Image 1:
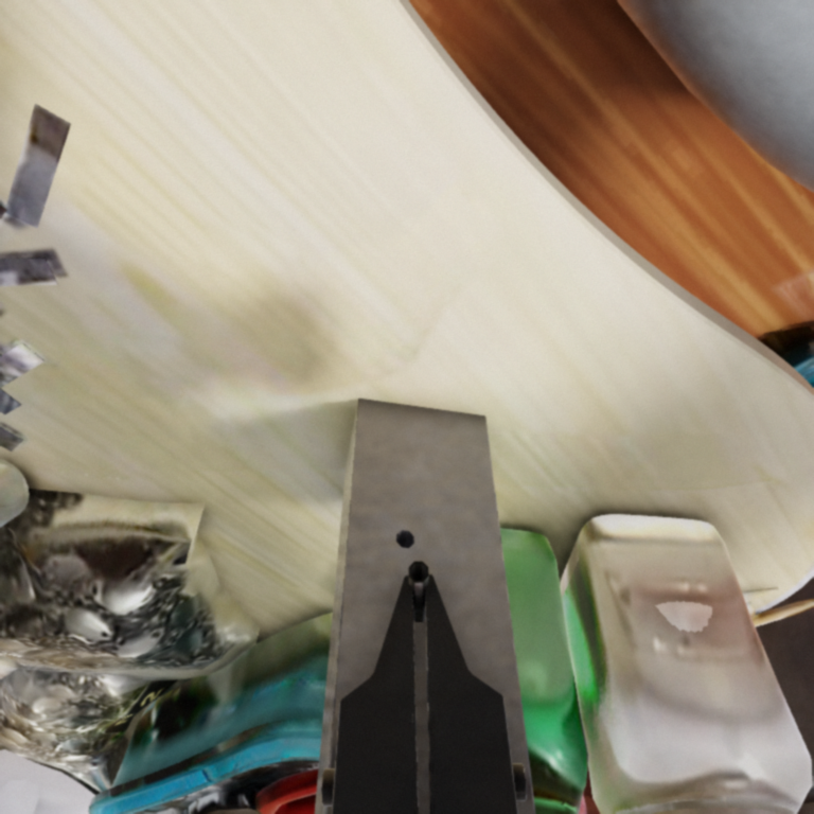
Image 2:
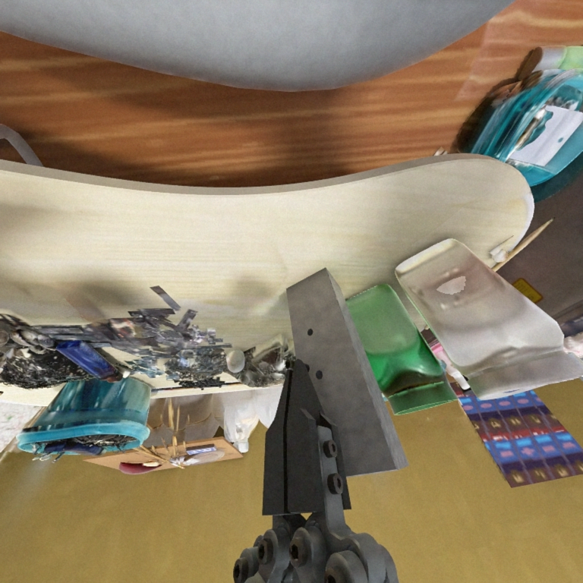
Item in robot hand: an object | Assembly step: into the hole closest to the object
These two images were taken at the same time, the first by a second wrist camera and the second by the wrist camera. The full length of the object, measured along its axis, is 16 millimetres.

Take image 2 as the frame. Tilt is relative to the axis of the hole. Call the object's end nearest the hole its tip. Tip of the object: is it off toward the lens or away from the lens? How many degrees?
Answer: Toward the lens, 7°

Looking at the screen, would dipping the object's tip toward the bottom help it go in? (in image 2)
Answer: Yes

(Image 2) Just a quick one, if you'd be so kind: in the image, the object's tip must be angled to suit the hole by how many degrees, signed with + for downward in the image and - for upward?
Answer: +10°
